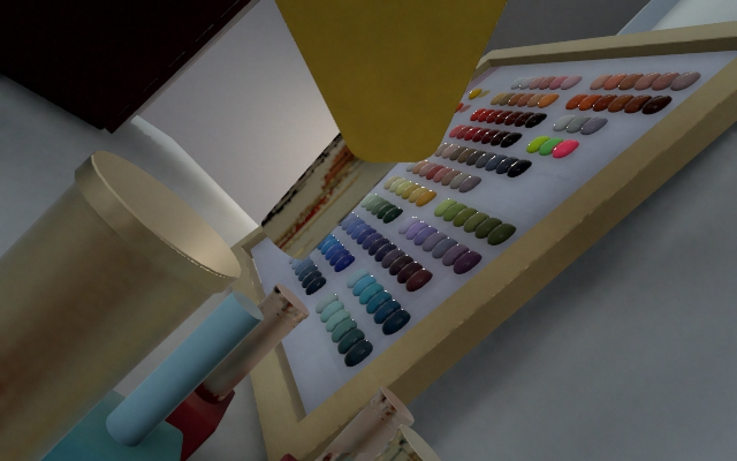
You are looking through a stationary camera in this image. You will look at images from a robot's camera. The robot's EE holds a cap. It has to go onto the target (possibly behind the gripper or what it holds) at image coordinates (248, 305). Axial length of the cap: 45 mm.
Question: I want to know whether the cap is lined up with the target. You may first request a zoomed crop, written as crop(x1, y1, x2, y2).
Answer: crop(90, 60, 370, 340)
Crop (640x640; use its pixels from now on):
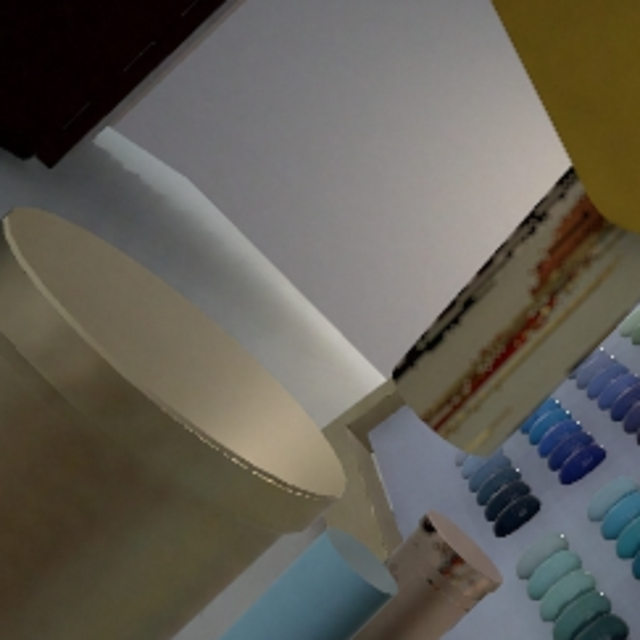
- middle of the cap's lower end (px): [445, 410]
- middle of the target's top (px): [363, 560]
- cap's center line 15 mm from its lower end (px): [550, 296]
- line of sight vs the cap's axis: 70 deg
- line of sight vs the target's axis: 75 deg
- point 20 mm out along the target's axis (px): [508, 415]
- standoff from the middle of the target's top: 16.4 mm
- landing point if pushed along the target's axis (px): [321, 533]
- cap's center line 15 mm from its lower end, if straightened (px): [557, 299]
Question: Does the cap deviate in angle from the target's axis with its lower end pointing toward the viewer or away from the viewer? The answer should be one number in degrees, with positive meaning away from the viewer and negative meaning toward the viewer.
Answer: 14
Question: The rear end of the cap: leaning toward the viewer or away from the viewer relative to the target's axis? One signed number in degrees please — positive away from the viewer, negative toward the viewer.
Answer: -14
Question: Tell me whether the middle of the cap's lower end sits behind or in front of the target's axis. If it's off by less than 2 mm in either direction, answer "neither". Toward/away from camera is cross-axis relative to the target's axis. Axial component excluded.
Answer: in front
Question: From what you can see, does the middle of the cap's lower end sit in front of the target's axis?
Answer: yes
